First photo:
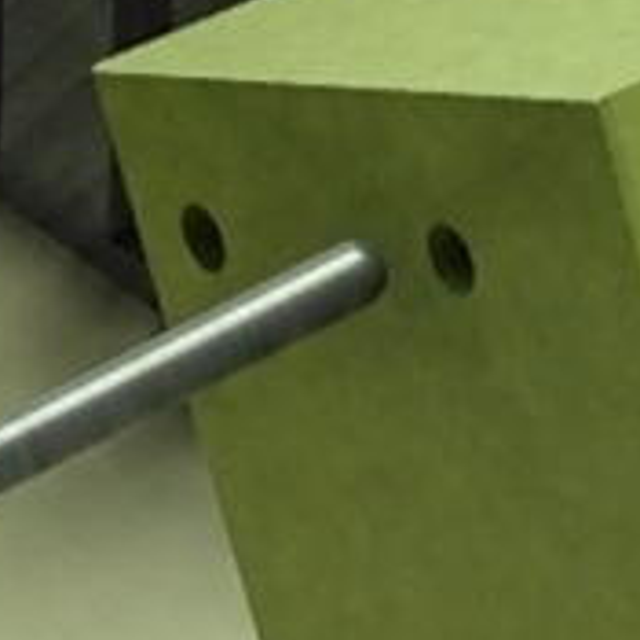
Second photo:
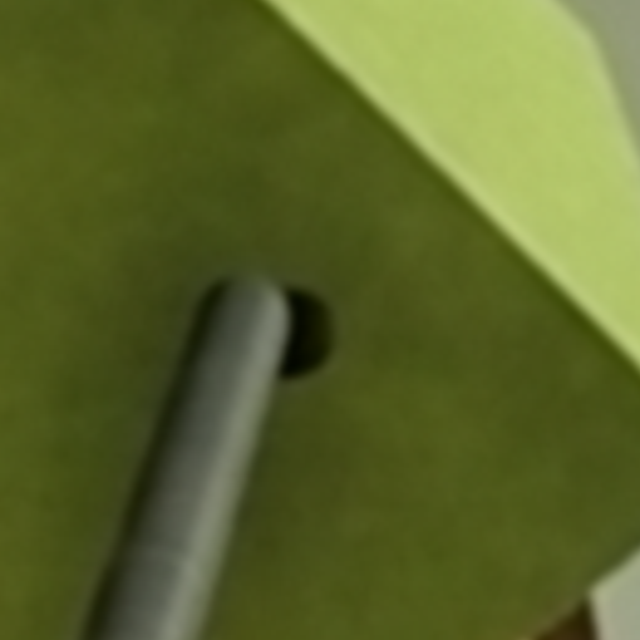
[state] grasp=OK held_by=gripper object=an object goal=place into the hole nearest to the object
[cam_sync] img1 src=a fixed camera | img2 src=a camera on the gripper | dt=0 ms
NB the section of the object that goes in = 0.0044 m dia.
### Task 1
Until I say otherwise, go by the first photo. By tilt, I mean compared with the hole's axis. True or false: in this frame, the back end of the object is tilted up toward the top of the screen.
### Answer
False
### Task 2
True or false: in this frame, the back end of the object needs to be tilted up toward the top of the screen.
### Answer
True
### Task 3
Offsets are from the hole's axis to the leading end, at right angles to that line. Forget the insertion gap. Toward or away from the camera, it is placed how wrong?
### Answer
Too far away from the camera
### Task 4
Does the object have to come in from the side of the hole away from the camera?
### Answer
Yes
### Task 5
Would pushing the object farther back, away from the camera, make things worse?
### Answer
Yes
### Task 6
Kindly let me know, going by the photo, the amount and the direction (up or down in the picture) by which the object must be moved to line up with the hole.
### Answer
Down, 1.6 mm
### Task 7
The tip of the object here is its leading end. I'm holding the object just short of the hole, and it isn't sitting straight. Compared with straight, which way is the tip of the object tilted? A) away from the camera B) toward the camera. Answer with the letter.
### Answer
B
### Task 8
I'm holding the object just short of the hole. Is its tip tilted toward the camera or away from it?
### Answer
Toward the camera.
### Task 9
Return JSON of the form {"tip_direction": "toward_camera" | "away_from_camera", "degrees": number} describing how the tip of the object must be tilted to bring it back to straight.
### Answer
{"tip_direction": "away_from_camera", "degrees": 9}
